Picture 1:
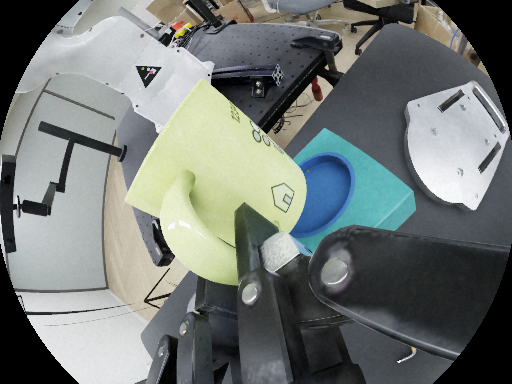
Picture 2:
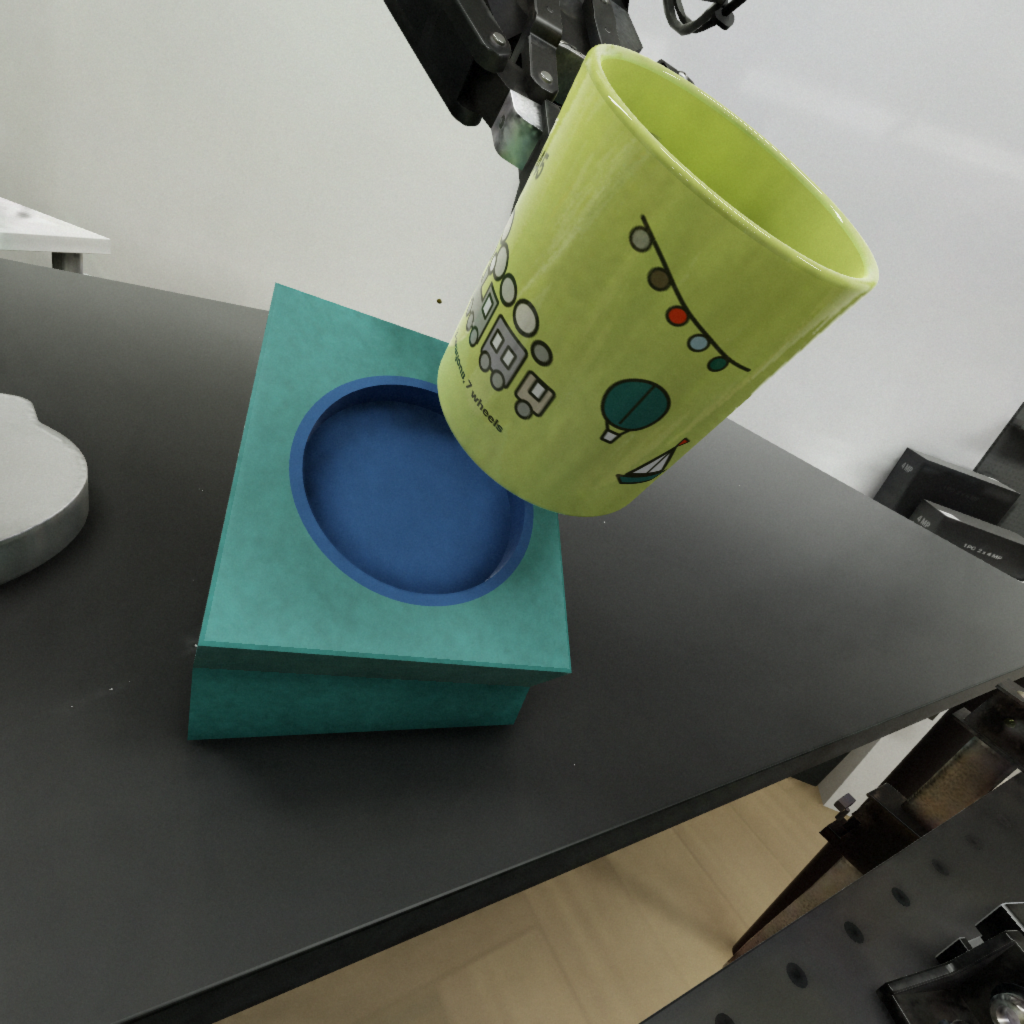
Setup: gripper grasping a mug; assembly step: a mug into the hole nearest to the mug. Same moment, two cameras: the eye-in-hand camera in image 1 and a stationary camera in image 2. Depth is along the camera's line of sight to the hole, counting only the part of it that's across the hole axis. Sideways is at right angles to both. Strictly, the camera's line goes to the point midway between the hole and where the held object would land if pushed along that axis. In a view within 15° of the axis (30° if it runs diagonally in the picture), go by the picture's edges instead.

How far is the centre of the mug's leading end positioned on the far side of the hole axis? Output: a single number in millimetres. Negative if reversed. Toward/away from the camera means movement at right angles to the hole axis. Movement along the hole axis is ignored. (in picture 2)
30

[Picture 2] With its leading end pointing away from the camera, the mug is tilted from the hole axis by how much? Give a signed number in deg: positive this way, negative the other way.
-5

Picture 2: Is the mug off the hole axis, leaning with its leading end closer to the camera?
Yes
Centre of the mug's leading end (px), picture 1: (263, 203)
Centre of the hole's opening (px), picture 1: (309, 190)
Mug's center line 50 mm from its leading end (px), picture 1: (215, 173)
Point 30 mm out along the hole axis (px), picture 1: (290, 173)
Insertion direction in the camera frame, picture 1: [0.72, 0.50, 0.48]
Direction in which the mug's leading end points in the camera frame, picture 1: [0.68, 0.45, 0.58]
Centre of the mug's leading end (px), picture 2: (545, 419)
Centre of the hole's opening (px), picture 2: (424, 482)
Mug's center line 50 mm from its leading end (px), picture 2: (628, 310)
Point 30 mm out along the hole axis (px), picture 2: (457, 441)
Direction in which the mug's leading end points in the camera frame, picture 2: [-0.45, 0.53, 0.72]
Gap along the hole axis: 37 mm
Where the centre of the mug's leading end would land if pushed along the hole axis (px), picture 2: (497, 468)
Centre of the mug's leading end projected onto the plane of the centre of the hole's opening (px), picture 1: (290, 221)
